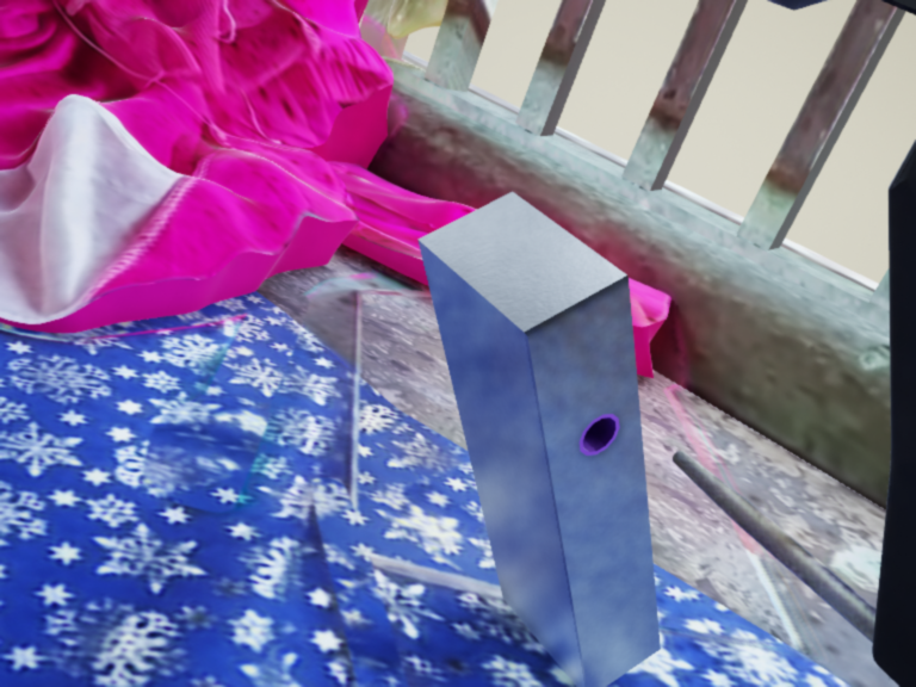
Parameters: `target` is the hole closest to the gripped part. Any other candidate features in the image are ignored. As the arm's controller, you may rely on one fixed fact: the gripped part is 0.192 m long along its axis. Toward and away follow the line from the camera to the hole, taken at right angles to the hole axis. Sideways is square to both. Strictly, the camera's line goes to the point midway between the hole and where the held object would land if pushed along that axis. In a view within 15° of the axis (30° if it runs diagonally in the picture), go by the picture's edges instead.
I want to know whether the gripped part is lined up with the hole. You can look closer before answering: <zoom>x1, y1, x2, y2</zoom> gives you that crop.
<zoom>500, 300, 780, 580</zoom>
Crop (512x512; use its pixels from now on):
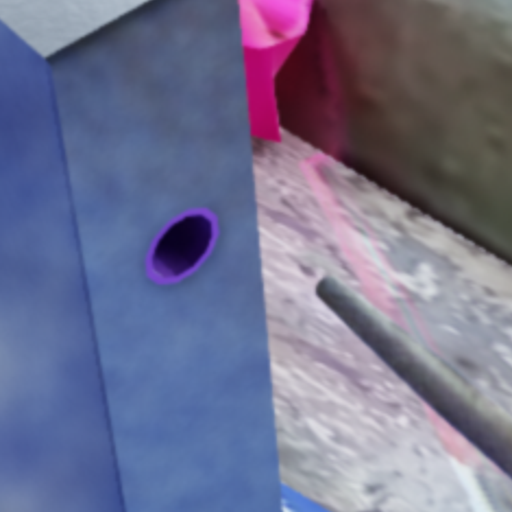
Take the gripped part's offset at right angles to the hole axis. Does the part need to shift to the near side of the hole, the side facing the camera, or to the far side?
near
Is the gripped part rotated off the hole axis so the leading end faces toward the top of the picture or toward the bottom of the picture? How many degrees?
0 degrees
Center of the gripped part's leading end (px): (321, 281)
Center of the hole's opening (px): (182, 246)
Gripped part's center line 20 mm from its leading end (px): (456, 399)
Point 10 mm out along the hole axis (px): (240, 299)
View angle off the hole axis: 54 degrees
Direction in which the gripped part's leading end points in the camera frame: [-0.52, -0.50, 0.69]
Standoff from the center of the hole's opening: 14.4 mm
